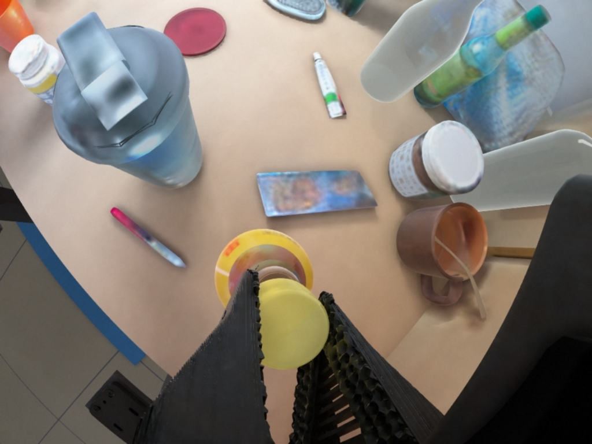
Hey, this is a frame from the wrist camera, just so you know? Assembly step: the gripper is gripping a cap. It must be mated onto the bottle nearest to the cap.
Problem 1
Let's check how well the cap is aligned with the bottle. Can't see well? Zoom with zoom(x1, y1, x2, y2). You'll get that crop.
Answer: zoom(210, 250, 350, 390)
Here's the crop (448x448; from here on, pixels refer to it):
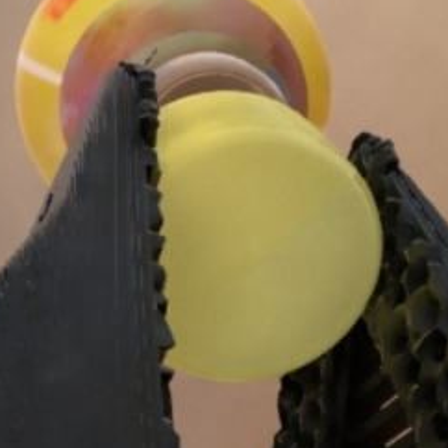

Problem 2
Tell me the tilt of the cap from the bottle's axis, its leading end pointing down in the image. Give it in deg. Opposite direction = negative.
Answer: -3.8

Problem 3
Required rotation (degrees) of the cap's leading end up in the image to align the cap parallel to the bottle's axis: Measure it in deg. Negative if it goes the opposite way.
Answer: -3.8

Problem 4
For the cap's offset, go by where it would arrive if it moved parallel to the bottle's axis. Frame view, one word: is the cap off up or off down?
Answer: down

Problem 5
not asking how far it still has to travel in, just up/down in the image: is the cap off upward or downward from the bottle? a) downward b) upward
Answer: a
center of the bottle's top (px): (214, 143)
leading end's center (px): (221, 213)
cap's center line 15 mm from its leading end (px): (247, 257)
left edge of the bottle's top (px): (133, 145)
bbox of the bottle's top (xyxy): [134, 65, 292, 219]

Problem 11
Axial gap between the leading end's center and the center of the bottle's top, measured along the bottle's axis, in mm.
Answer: Hard to tell when looking along the axis: about 22 to 38 mm. A side view would settle it.
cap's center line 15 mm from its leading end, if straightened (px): (243, 248)
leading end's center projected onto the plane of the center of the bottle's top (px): (186, 155)
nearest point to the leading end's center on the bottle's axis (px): (256, 197)
